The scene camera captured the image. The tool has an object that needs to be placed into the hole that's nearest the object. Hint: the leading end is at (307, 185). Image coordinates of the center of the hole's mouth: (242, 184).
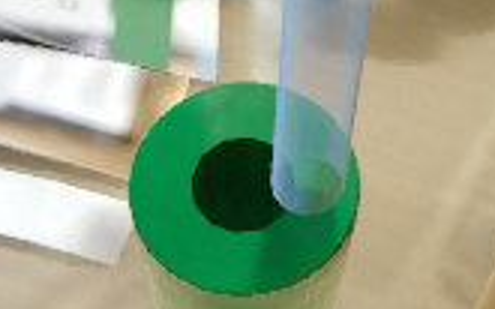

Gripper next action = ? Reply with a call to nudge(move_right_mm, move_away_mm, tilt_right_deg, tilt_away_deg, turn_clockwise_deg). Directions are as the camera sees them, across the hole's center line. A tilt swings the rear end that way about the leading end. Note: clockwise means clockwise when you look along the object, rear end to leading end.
nudge(-7.2, 1.6, -1, -14, 0)
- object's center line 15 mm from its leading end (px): (317, 97)
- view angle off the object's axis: 36°
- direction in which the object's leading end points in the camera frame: [0.12, 0.49, 0.86]
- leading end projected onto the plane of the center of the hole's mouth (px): (305, 198)
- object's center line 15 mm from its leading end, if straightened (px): (313, 129)
